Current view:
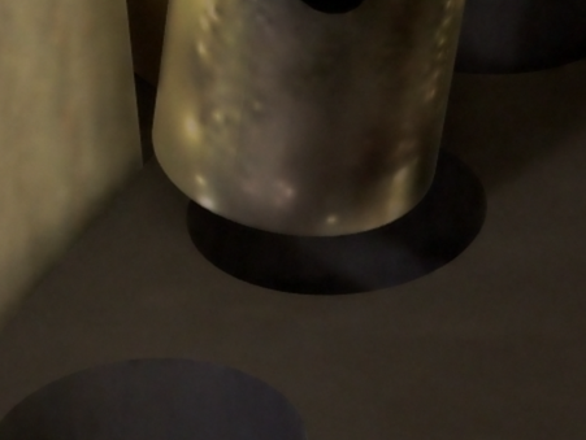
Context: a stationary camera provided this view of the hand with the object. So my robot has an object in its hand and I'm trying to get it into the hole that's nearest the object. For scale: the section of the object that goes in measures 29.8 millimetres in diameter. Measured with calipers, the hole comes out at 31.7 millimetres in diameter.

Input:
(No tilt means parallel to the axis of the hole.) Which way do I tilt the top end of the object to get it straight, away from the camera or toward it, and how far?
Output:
Away from the camera, 3 degrees
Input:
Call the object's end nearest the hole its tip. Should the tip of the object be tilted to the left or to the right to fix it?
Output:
The tip should be tilted to the right.
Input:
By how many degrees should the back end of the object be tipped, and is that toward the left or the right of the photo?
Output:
10°, toward the left.
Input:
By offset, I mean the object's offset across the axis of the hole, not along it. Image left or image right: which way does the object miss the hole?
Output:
Image left
